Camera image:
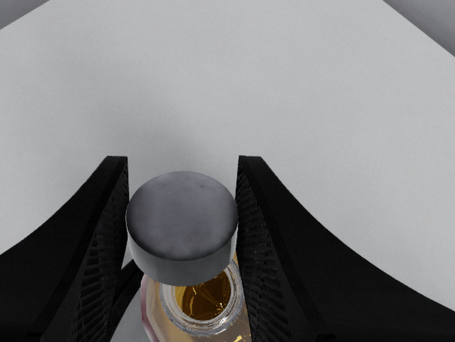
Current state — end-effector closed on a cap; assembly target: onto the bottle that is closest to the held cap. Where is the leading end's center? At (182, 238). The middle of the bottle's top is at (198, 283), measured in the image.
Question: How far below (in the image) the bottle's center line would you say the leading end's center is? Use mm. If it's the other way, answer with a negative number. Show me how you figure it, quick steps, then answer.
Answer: Leading end at (182, 238), bottle at (198, 283)
Gap along the axis ≈ 25.1 mm
Pushed straight on, it lands at (191, 252)
Its miss has a component of 31.7 px toward the top of the picture
Scale that way ≈ 3.19 px/mm
Offset = 31.7 / 3.19 = 9.9 mm
=> -9.9

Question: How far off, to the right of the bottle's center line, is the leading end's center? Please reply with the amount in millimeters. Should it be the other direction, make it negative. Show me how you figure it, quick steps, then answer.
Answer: Leading end at (182, 238), bottle at (198, 283)
Gap along the axis ≈ 25.1 mm
Pushed straight on, it lands at (191, 252)
Its miss has a component of 6.1 px to the left
Scale that way ≈ 3.02 px/mm
Offset = 6.1 / 3.02 = 2.0 mm
=> -2.0

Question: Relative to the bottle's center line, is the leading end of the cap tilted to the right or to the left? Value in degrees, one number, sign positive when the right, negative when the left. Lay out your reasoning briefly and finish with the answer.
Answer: Leading end at (182, 238)
10 mm back along its center line: (182, 215)
If it were straight, that would be at (178, 231)
The difference has a component of 3.3 px to the right
At about 3.72 px/mm, that's 3.3 / 3.72 = 0.9 mm
Its rear end leans asin(0.9 / 10) = 5° that way, so its leading end points to the left
=> -5

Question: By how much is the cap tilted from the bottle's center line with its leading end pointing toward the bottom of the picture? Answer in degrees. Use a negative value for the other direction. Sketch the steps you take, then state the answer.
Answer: Leading end at (182, 238)
10 mm back along its center line: (182, 215)
If it were straight, that would be at (178, 231)
The difference has a component of 17.1 px toward the top of the picture
At about 3.78 px/mm, that's 17.1 / 3.78 = 4.5 mm
Its rear end leans asin(4.5 / 10) = 27° that way, so its leading end points toward the bottom of the picture
=> +27
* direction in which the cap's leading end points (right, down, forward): [0.02, 0.79, 0.61]
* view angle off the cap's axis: 37°
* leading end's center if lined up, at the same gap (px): (190, 275)
